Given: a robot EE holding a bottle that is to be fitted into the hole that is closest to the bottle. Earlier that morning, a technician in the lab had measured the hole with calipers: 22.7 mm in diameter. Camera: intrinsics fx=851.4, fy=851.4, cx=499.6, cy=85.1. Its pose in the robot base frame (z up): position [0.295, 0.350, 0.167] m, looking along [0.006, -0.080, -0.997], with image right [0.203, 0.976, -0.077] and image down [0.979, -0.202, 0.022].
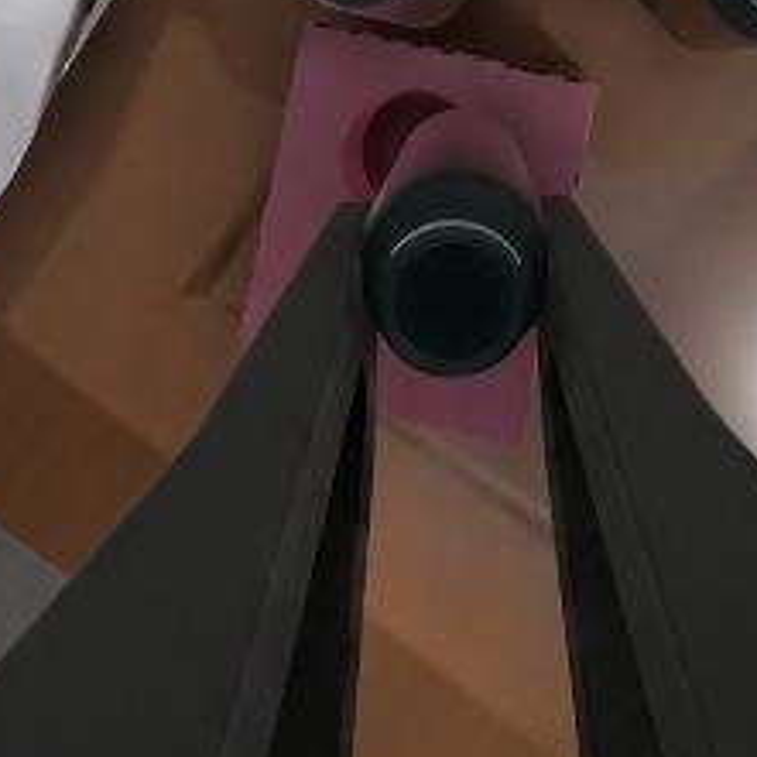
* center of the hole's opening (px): (411, 161)
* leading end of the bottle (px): (461, 168)
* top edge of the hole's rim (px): (411, 89)
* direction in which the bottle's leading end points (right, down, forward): [-0.04, -0.07, 1.00]
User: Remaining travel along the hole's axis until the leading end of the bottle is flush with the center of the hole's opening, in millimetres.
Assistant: Hard to tell when looking along the axis: probably 0 to 11 mm. A side view would help.
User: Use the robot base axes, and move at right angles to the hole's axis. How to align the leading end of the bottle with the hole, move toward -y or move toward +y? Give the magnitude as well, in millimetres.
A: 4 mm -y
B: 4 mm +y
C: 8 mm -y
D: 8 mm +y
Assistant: C
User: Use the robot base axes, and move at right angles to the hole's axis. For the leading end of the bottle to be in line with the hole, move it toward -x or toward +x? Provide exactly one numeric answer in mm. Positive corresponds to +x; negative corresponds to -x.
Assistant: -2
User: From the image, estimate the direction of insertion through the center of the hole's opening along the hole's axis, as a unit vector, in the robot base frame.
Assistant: [0.00, 0.00, -1.00]
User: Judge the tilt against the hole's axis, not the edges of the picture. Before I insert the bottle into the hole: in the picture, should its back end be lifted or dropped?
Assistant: Lifted
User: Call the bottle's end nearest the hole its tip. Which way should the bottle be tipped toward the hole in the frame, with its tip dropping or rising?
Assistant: dropping
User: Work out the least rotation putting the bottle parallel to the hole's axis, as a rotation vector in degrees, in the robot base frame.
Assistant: [6, -4, 0]
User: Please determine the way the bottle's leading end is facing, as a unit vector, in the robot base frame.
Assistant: [-0.07, -0.10, -0.99]
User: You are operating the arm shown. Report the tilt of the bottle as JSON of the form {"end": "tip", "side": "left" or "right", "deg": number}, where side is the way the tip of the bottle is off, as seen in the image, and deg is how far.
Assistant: {"end": "tip", "side": "left", "deg": 6}
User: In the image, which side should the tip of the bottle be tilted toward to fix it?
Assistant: Right
